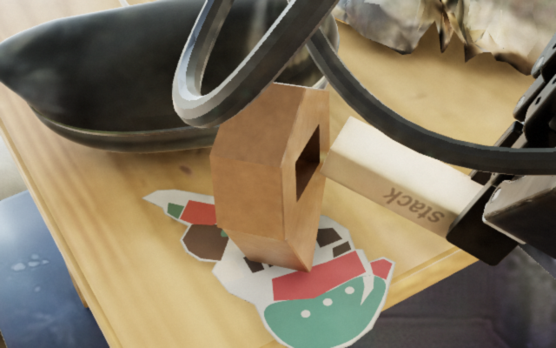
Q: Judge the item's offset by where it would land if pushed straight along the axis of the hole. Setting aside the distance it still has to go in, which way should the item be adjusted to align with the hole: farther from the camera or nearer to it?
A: Nearer
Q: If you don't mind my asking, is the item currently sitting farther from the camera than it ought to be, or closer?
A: farther
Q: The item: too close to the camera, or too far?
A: Too far
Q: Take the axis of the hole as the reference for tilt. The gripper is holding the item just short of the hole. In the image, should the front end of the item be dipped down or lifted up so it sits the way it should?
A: down
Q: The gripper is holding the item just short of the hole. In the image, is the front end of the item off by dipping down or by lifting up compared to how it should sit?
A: up
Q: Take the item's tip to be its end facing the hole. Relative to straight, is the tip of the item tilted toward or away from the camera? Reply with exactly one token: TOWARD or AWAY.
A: TOWARD
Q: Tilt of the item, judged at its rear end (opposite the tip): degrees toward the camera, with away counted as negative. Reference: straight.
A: -11°
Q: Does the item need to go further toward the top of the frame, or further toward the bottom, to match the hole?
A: Further toward the bottom
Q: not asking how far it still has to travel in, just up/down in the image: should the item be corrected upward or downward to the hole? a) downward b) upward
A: a
